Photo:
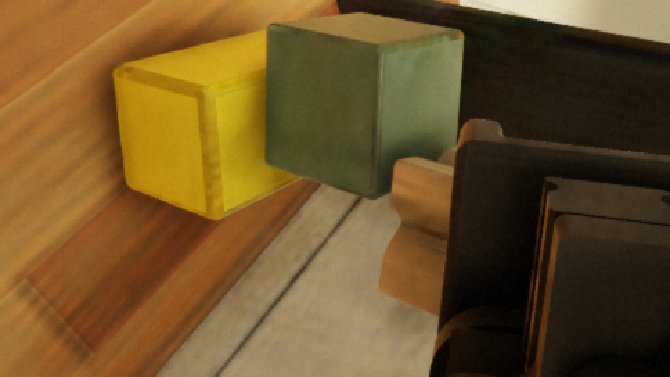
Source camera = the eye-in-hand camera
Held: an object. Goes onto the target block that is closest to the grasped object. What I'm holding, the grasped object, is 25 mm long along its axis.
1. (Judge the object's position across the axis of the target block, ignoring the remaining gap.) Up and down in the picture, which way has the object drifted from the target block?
Down
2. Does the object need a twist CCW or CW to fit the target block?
It needs a 7° twist CCW.
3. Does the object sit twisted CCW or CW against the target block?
It sits twisted 7° CW.
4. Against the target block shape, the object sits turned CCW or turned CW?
CW
